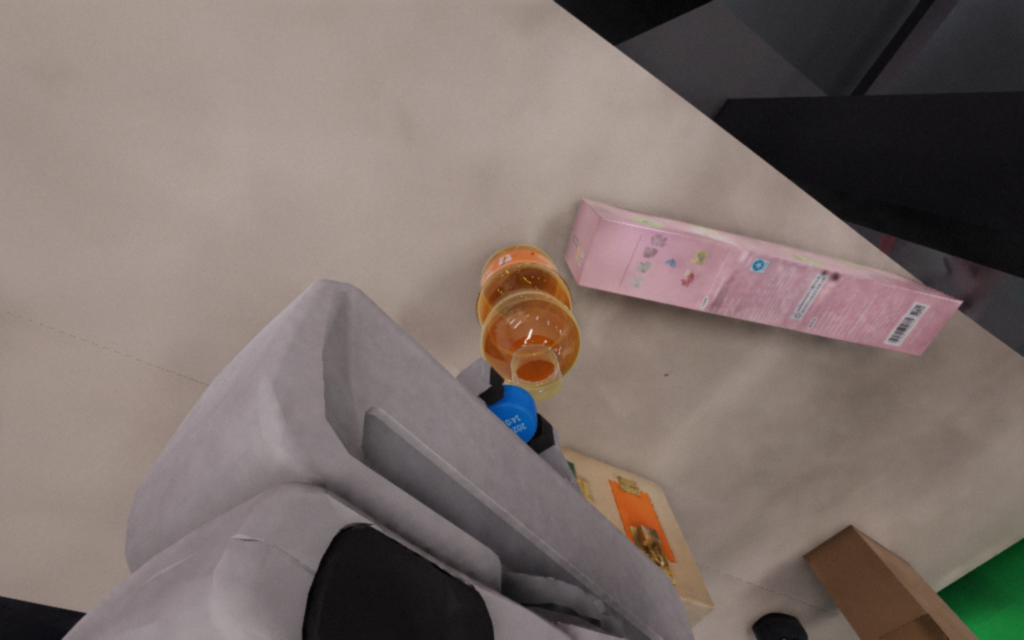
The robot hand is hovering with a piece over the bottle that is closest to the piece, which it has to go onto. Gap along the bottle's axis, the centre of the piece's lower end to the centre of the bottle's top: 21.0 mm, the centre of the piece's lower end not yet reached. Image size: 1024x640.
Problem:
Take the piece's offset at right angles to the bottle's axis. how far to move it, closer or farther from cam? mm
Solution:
closer, 2.6 mm
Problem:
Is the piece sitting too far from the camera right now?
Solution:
Yes
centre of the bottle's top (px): x=536, y=374
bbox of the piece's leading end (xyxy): [477, 384, 535, 430]
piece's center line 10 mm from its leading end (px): x=507, y=421
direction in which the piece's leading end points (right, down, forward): [-0.03, -0.44, 0.90]
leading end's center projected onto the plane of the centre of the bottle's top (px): x=505, y=382
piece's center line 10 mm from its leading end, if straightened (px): x=507, y=422
